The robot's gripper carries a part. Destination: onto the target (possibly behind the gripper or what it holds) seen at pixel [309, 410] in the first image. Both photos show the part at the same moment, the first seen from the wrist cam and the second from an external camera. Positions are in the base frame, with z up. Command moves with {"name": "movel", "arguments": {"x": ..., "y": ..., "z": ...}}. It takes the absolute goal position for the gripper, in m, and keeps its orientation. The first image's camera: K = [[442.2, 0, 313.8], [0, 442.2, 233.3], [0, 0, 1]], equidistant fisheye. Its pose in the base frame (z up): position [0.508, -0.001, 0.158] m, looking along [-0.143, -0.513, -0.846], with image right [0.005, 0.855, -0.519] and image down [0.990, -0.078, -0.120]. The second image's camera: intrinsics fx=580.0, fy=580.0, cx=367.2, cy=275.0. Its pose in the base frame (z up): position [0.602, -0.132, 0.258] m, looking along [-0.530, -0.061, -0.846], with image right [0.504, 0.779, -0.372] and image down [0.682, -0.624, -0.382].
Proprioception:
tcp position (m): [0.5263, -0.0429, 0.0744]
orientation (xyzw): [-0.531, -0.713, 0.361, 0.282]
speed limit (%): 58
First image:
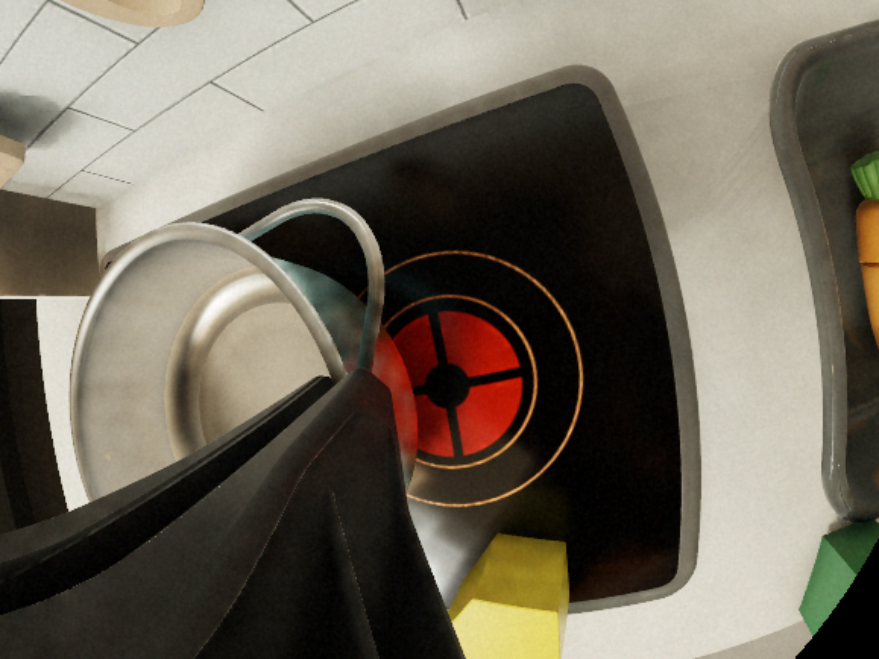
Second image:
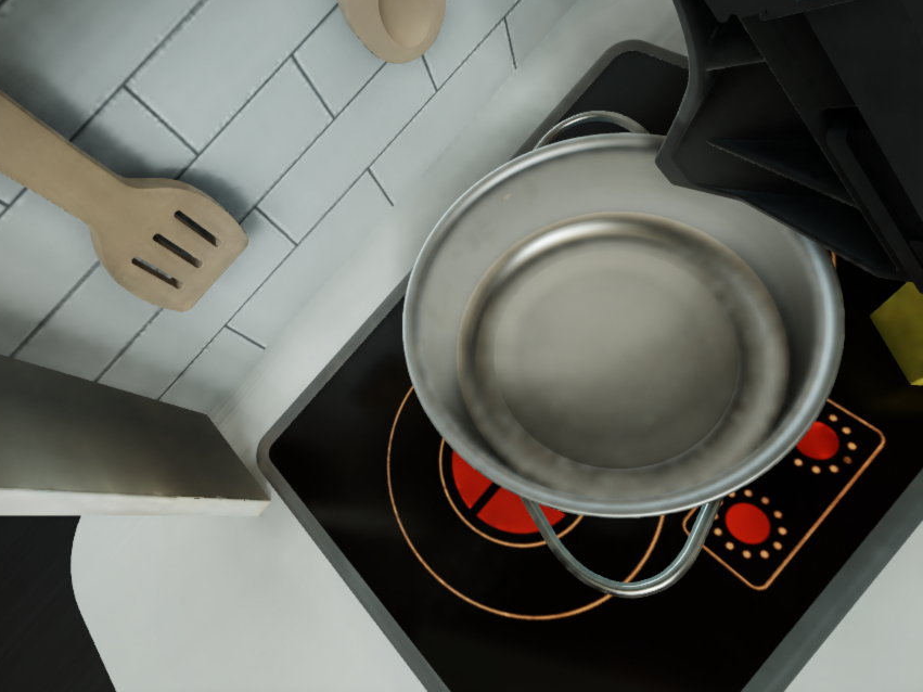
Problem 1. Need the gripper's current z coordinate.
0.0744 m

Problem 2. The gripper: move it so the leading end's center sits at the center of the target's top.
{"name": "movel", "arguments": {"x": 0.5274, "y": -0.0409, "z": 0.0571}}
